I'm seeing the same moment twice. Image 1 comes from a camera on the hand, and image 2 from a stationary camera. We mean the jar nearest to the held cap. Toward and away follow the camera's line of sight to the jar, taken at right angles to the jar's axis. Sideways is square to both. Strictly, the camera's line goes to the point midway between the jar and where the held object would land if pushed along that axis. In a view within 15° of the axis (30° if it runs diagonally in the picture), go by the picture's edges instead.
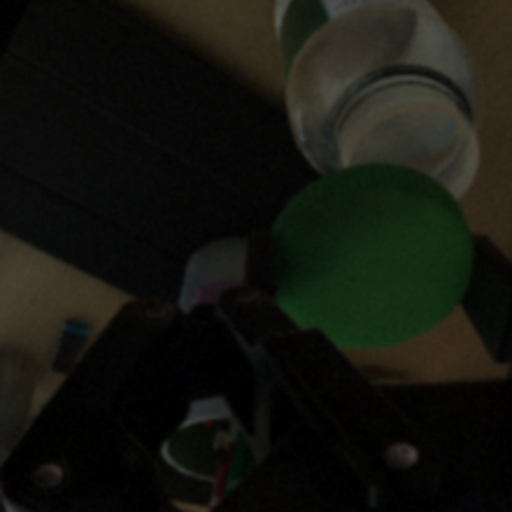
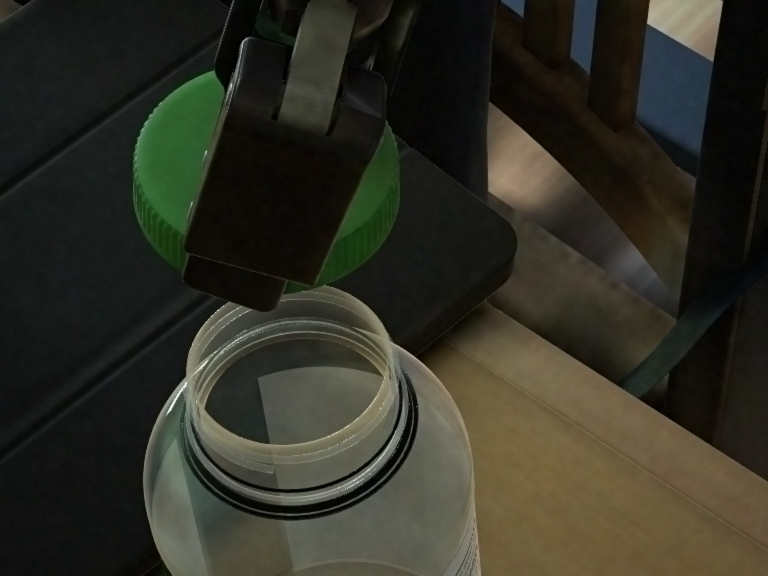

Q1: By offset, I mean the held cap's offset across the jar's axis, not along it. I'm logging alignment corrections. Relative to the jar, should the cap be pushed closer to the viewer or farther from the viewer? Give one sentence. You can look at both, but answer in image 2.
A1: It should be pushed closer to the viewer.

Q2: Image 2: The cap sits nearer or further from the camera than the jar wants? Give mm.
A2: Further, 21.6 mm.

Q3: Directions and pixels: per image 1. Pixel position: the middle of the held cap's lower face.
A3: [369, 252]

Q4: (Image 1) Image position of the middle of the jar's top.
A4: [413, 168]

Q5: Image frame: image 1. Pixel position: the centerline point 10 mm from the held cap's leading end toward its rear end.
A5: [374, 274]

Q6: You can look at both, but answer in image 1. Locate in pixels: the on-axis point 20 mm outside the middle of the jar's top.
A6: [428, 205]

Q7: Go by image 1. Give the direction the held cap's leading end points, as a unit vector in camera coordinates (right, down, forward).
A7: [0.01, -0.61, 0.79]

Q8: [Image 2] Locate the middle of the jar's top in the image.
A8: [289, 363]

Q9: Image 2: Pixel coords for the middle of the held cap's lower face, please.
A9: [266, 190]

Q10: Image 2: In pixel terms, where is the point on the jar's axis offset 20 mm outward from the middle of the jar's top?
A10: [280, 310]

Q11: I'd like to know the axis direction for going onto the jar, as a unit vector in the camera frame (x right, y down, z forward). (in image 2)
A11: [0.07, 0.61, 0.79]

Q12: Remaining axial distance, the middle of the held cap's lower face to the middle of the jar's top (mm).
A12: 36.0 mm

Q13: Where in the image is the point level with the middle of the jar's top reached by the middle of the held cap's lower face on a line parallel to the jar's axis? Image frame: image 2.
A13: [283, 289]

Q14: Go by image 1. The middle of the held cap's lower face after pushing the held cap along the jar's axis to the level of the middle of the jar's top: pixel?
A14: [351, 180]
